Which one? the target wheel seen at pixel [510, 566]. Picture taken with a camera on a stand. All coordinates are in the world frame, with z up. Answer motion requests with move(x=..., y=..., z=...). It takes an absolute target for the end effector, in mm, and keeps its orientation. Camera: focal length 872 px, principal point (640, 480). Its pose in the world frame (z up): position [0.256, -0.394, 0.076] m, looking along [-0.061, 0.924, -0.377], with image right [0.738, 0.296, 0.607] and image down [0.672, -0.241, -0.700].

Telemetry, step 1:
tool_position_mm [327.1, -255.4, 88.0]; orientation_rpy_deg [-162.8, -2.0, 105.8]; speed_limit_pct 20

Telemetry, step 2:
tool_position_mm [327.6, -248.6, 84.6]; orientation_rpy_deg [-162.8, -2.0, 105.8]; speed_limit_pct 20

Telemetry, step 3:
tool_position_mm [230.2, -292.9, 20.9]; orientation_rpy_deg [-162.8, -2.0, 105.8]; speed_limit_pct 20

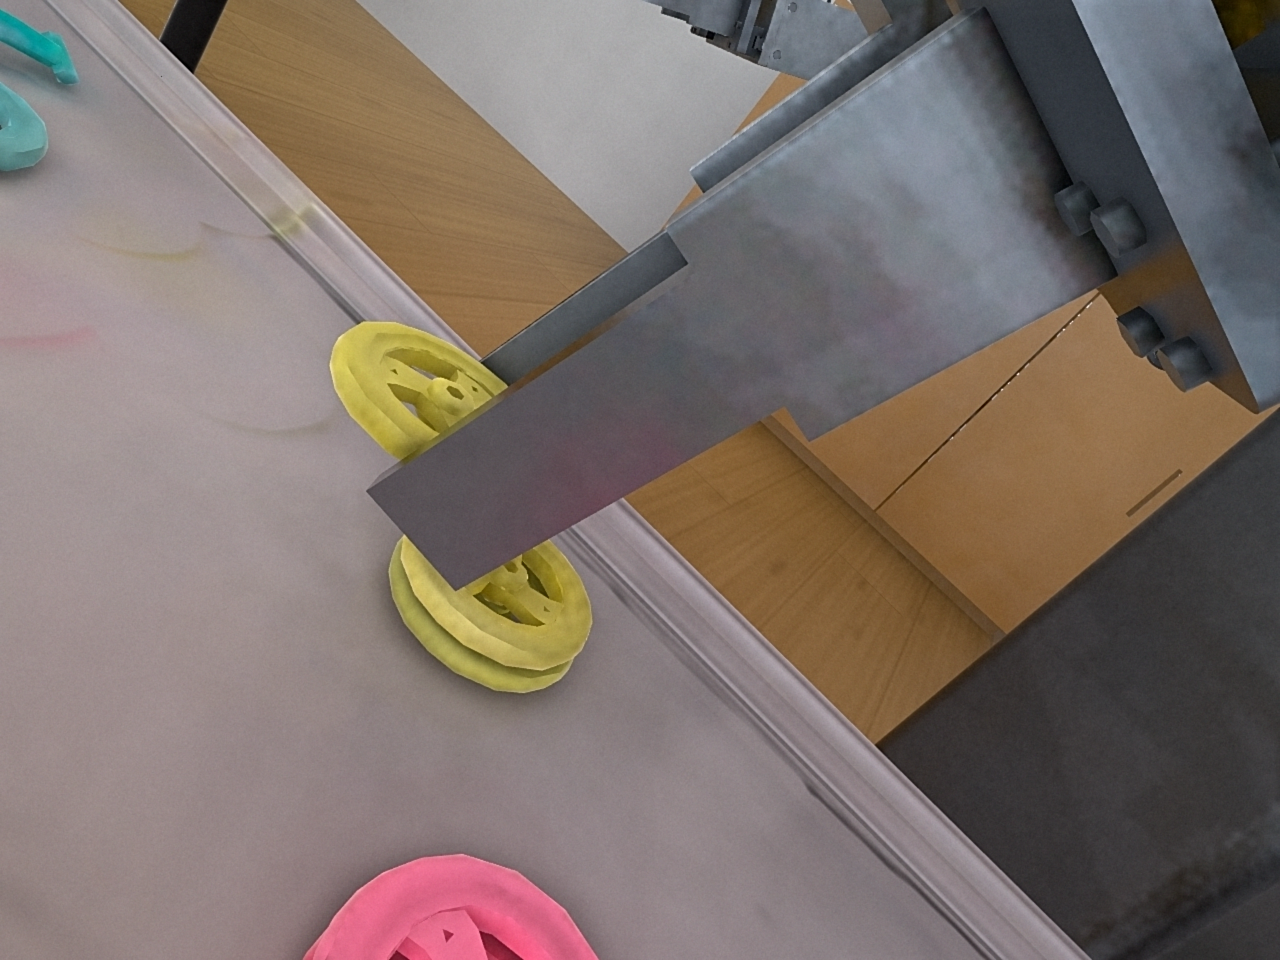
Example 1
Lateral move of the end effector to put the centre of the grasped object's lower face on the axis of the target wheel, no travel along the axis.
move(x=249.3, y=-286.5, z=20.9)

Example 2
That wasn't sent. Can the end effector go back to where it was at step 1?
move(x=327.1, y=-255.4, z=88.0)
